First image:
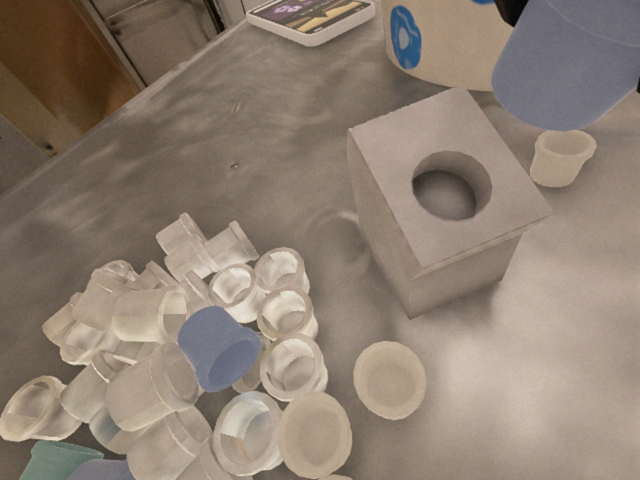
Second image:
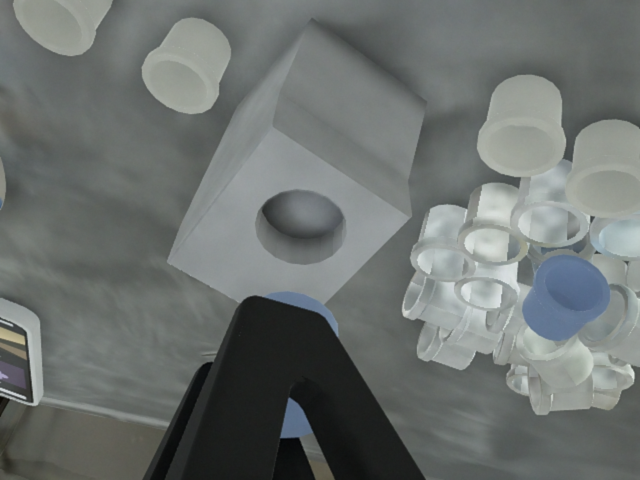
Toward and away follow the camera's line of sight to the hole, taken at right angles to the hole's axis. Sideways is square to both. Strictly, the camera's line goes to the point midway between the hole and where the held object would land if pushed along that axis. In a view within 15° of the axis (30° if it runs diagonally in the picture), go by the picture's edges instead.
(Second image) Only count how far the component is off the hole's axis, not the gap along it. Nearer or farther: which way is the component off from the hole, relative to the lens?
Nearer

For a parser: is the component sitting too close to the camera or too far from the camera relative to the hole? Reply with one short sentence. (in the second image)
It is too close to the camera.

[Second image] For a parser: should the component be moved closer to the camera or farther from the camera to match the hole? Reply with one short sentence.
It should be moved farther from the camera.

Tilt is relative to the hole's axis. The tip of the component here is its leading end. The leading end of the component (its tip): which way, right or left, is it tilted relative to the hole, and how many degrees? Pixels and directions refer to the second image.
Right, 6°

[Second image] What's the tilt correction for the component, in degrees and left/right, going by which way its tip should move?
6° left

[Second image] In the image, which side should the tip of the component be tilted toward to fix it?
Left
